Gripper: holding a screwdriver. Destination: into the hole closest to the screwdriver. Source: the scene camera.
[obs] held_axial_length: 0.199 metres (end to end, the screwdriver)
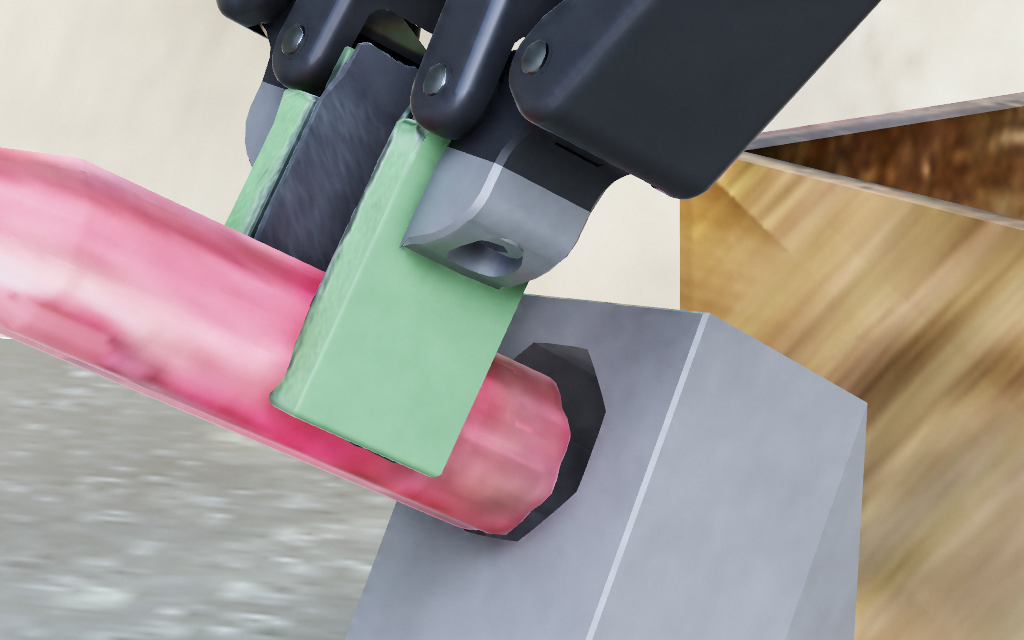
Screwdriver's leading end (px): (519, 459)
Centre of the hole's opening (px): (525, 440)
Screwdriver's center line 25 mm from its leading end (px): (380, 397)
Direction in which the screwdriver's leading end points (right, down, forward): [0.73, 0.35, 0.59]
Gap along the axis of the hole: 2.0 mm
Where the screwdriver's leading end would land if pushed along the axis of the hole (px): (529, 464)
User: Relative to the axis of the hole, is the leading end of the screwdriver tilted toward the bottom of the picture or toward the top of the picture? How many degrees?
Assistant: Up, 2°
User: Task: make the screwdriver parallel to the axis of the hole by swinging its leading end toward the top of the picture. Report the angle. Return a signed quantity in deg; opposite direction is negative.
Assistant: -2
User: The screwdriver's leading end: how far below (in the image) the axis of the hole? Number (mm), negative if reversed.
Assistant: +2.7
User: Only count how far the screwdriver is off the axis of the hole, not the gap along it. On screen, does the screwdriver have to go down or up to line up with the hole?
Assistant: Up
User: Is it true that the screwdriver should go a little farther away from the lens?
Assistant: Yes
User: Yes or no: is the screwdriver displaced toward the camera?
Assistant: Yes
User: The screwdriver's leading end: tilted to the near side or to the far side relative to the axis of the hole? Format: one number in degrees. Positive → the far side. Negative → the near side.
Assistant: -1
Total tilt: 2°
